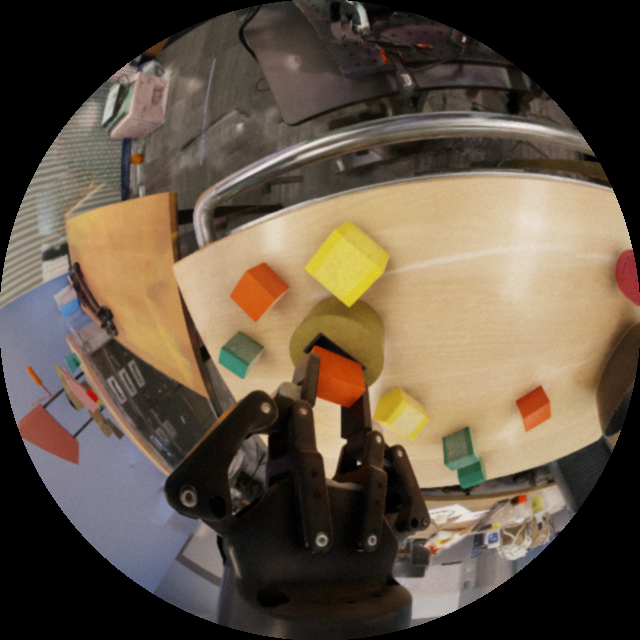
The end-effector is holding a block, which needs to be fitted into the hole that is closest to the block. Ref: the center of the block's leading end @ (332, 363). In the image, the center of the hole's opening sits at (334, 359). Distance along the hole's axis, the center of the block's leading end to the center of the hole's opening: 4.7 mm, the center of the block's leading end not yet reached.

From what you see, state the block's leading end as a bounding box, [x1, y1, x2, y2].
[303, 344, 361, 379]

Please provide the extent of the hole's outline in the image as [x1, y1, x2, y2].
[306, 334, 363, 381]

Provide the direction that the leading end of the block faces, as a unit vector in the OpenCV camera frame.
[0.06, -0.50, 0.86]

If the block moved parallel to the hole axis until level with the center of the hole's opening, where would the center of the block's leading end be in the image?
(334, 359)

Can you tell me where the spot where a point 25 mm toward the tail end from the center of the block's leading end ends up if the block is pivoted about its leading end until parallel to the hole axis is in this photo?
(323, 387)

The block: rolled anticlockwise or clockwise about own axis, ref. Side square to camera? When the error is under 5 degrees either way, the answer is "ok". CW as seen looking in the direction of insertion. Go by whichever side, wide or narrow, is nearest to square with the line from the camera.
Clockwise

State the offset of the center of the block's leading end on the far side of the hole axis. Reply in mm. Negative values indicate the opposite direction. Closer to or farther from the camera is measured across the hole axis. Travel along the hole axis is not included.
0

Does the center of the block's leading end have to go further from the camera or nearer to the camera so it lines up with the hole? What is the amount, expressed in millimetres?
0 mm

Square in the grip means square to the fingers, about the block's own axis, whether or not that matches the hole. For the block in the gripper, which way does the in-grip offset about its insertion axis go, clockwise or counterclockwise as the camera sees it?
counterclockwise

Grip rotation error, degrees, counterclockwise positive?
+9°

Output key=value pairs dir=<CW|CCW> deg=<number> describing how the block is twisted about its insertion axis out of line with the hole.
dir=CCW deg=9

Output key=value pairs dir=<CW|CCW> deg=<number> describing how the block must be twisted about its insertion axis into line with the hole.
dir=CW deg=9

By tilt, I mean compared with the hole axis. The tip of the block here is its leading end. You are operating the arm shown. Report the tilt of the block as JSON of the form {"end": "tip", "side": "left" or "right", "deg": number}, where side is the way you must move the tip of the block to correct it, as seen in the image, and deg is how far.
{"end": "tip", "side": "right", "deg": 13}

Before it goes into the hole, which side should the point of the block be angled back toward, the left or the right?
It should be angled back toward the right.
